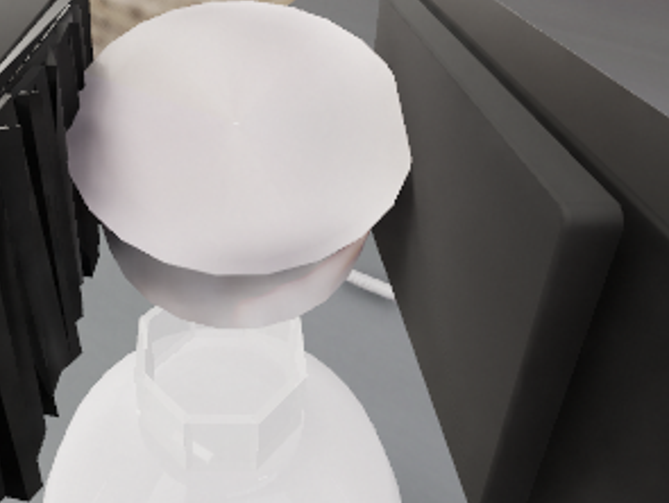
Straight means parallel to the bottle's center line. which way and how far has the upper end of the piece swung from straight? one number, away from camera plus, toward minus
-15.2°
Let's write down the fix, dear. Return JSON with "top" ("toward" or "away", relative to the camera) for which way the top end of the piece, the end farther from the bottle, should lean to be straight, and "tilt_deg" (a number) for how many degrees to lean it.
{"top": "away", "tilt_deg": 15.2}
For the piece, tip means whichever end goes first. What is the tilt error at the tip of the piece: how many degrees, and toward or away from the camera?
15.2° away from the camera
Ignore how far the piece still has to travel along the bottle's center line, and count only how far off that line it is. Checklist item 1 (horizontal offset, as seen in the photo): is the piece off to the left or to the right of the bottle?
Right
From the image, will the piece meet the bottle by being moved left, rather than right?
Yes
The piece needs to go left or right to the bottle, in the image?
Left
